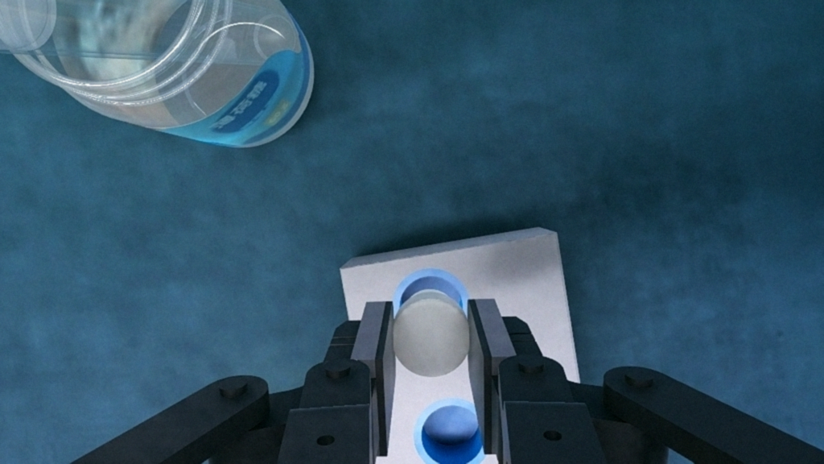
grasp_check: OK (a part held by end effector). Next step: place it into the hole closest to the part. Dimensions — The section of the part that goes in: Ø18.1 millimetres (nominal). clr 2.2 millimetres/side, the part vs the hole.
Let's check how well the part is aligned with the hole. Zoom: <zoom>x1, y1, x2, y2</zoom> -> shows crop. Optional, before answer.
<zoom>340, 240, 500, 400</zoom>
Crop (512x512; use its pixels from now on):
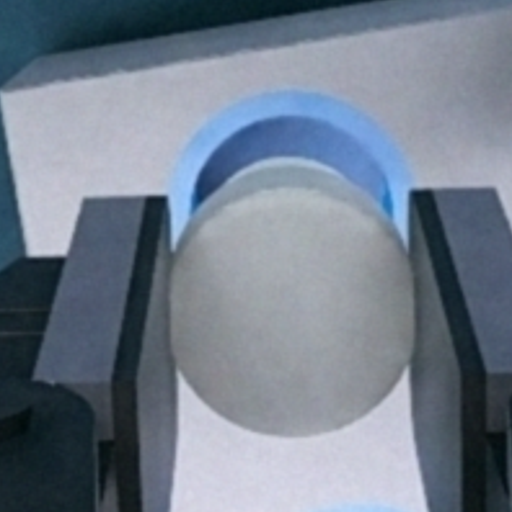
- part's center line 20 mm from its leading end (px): [290, 287]
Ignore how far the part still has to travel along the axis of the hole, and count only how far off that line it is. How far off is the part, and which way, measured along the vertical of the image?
3.3 mm toward the top
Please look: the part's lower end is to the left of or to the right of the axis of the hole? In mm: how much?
0.6 mm left
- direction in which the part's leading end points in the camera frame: [0.02, -0.06, 1.00]
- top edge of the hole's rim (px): [291, 115]
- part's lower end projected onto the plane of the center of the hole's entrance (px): [286, 187]
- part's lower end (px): [287, 240]
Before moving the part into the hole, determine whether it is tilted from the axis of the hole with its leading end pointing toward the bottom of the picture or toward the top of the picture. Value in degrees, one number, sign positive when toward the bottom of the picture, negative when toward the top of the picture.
0
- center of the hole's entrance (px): [291, 216]
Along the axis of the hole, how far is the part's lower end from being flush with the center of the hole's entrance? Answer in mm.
Unclear from nearly end-on: about 14 to 36 mm. A side view would settle it.
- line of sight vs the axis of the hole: 11°
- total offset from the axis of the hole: 3.3 mm
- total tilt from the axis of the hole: 0°
